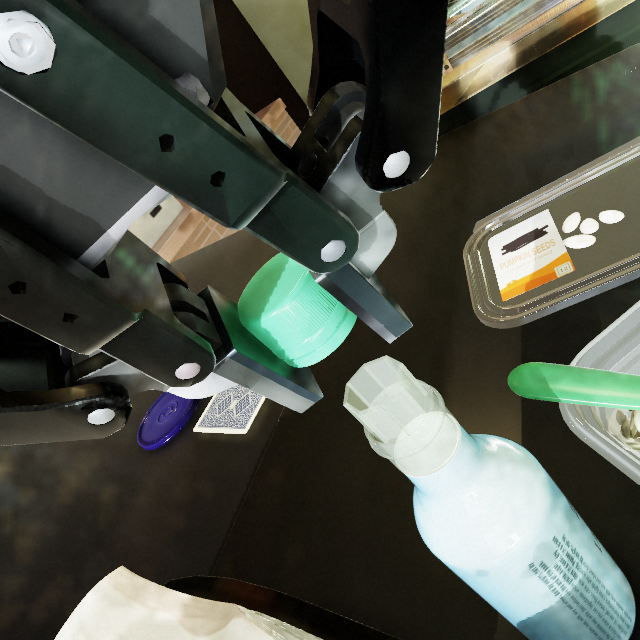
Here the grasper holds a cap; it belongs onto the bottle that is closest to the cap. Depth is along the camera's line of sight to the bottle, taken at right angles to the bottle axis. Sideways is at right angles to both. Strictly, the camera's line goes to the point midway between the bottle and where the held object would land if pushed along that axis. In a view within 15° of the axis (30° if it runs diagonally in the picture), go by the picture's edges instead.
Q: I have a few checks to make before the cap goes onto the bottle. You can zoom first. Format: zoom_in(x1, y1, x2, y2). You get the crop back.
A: zoom_in(230, 260, 450, 480)
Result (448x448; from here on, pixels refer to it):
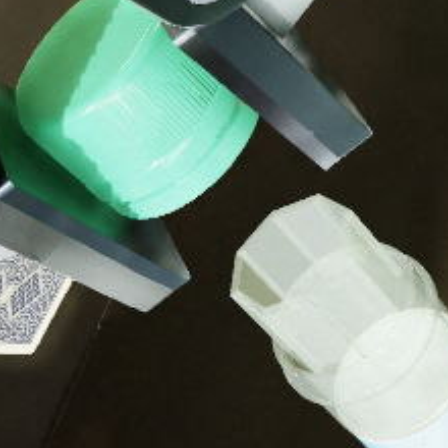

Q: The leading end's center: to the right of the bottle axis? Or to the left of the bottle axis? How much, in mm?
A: 0 mm

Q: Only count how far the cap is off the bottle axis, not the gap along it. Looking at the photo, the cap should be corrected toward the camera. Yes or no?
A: No

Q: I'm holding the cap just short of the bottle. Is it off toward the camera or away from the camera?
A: It's off toward the camera.

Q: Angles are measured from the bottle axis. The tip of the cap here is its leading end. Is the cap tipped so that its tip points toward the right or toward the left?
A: Its tip points toward the right.

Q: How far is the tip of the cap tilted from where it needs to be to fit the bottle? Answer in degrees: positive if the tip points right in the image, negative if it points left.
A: +3°

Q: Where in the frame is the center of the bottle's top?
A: (290,253)

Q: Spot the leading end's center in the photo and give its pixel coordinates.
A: (183,136)

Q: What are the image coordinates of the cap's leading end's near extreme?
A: (221,177)

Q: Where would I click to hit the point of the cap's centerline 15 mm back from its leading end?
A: (105,62)

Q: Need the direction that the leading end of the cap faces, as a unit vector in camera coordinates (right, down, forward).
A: [0.63, 0.60, 0.50]

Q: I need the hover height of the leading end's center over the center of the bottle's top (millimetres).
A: 26 mm

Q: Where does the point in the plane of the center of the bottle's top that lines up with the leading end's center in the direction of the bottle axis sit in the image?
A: (296,258)
